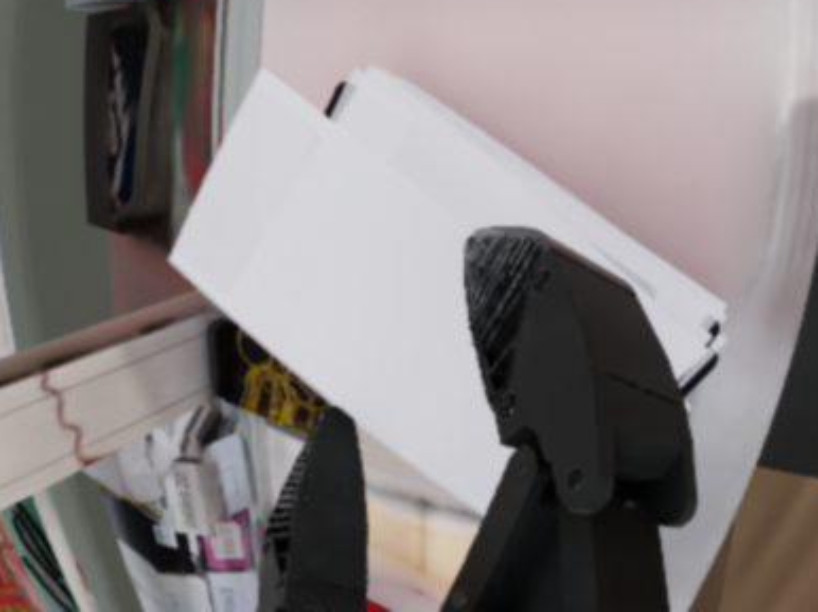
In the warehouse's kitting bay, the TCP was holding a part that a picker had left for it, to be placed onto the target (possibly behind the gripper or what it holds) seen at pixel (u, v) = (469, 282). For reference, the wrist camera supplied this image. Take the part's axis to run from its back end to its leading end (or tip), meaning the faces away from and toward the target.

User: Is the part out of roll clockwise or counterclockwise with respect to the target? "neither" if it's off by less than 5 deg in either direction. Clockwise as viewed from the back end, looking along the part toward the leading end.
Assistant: neither

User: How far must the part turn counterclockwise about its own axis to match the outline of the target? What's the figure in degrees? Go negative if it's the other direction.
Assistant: +1

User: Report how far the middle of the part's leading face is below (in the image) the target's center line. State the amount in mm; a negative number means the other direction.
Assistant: +4.5

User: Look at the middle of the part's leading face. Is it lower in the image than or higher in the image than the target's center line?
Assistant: Lower

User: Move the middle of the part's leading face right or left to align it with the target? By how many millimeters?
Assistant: 4.3 mm right

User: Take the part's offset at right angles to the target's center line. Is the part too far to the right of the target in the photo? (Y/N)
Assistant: N

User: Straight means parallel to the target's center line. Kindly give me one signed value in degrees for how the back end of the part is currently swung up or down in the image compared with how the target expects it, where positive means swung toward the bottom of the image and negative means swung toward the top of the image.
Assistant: +6°

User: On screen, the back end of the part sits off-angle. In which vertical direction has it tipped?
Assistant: Down

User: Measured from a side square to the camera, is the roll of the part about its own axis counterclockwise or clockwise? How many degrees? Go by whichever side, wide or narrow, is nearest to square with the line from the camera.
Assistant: 4 deg clockwise

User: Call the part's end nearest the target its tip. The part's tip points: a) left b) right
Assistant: a

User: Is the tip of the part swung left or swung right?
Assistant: It's swung left.

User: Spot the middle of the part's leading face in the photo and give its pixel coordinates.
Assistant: [403, 334]

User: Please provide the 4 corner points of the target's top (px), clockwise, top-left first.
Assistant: [369, 63], [709, 351], [557, 483], [277, 221]

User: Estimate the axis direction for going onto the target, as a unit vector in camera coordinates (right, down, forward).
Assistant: [0.46, -0.16, 0.87]

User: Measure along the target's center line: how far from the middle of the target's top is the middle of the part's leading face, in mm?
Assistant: 49.1 mm

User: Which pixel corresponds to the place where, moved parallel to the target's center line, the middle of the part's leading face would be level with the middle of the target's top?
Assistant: [459, 291]

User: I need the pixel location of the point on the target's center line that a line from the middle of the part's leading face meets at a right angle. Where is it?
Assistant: [414, 323]

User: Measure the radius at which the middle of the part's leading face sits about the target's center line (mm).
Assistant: 6.2
